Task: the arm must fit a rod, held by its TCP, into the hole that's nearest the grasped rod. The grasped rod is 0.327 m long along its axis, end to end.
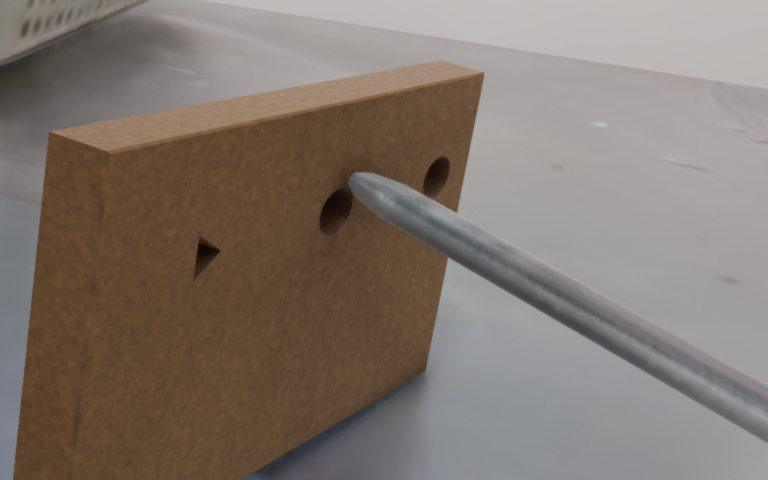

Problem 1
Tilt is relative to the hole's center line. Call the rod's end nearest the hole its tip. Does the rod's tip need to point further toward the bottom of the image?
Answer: Yes

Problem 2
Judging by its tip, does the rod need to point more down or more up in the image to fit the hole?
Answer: down

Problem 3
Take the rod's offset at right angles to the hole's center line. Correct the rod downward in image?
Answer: Yes

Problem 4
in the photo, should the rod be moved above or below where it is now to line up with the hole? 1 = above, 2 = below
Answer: 2

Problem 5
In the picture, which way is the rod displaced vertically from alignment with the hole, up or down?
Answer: Up
